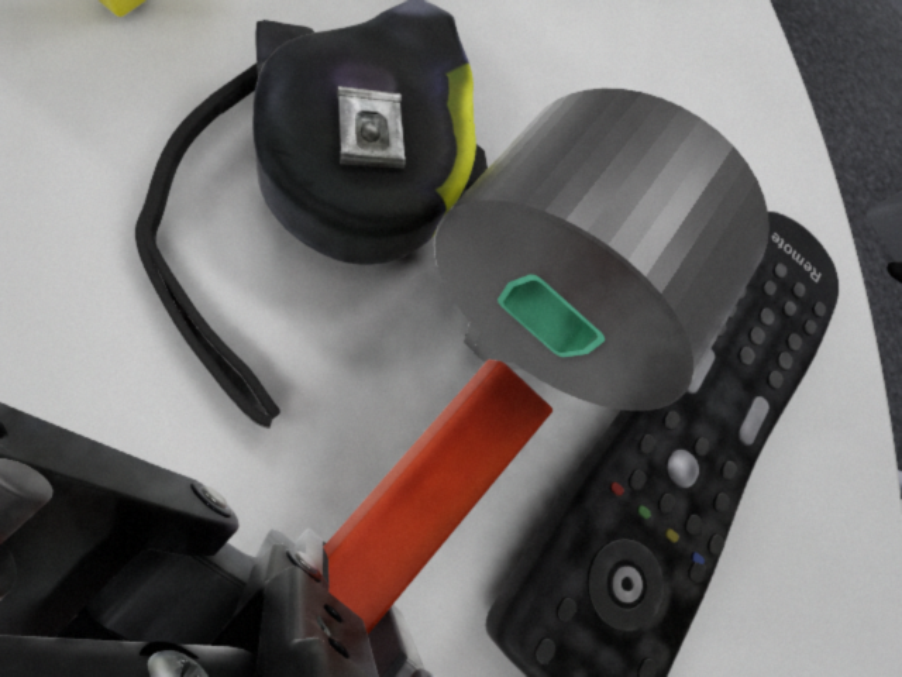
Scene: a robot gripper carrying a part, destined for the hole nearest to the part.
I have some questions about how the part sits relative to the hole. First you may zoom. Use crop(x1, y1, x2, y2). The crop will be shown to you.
crop(250, 120, 760, 630)
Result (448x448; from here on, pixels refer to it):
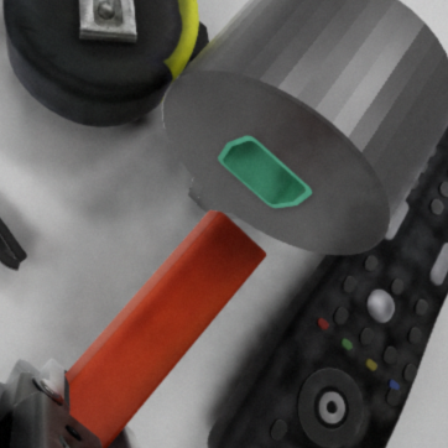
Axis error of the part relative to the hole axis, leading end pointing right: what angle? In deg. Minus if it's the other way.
+4.5
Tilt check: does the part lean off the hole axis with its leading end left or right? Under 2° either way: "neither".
right
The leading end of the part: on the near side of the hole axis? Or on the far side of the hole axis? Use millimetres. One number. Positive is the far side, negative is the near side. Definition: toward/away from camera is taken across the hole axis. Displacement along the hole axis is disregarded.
+4
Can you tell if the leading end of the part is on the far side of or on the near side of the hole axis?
far side
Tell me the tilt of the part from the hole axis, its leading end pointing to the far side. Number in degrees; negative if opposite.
-9.0
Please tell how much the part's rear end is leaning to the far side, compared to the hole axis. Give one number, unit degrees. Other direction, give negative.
+9.0
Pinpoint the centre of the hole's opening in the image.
(262, 174)
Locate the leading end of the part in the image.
(235, 233)
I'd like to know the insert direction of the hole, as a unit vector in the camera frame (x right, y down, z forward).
[0.59, -0.72, 0.36]
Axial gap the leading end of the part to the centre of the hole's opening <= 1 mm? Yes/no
no
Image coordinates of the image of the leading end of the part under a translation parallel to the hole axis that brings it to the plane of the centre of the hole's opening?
(268, 187)
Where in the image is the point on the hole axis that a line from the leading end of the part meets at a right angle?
(228, 220)
